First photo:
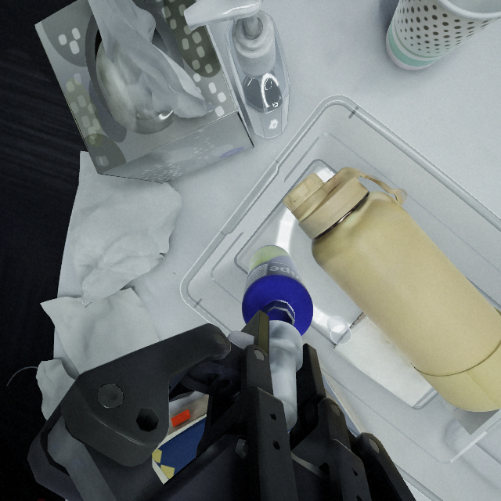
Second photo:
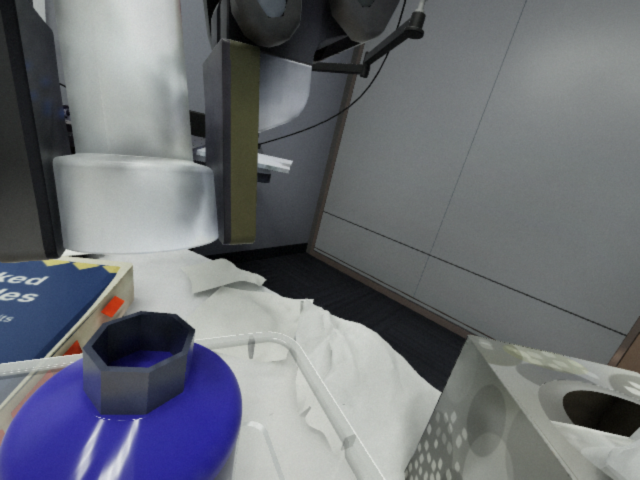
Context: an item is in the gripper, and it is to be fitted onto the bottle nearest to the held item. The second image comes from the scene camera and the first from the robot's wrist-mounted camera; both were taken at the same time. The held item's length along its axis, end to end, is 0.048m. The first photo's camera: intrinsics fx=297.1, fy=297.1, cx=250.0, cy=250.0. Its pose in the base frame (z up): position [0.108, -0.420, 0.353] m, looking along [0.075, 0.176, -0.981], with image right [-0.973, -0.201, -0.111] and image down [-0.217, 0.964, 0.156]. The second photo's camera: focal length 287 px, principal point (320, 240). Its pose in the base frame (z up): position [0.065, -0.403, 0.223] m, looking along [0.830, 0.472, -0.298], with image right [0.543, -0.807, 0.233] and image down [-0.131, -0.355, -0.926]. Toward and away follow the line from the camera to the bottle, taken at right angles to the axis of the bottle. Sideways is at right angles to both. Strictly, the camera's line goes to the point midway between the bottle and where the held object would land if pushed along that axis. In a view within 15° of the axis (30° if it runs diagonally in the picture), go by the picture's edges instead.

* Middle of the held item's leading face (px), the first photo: (276, 341)
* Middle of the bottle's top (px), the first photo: (277, 322)
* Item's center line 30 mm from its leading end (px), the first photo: (273, 382)
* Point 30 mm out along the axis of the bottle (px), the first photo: (275, 344)
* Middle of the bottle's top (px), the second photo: (144, 337)
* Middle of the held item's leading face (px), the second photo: (149, 238)
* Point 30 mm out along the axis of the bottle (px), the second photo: (151, 218)
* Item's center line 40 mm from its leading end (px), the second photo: (133, 23)
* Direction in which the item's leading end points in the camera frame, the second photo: [-0.05, 0.98, 0.21]
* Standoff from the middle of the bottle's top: 26 mm
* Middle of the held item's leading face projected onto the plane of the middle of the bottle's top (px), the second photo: (143, 339)
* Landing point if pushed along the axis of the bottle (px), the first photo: (277, 322)

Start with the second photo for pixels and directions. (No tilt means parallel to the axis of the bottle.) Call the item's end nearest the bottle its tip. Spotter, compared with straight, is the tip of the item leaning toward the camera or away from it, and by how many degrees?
Toward the camera, 10°

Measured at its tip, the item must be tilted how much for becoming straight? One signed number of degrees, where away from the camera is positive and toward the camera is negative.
+10°

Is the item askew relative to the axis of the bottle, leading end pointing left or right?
Right
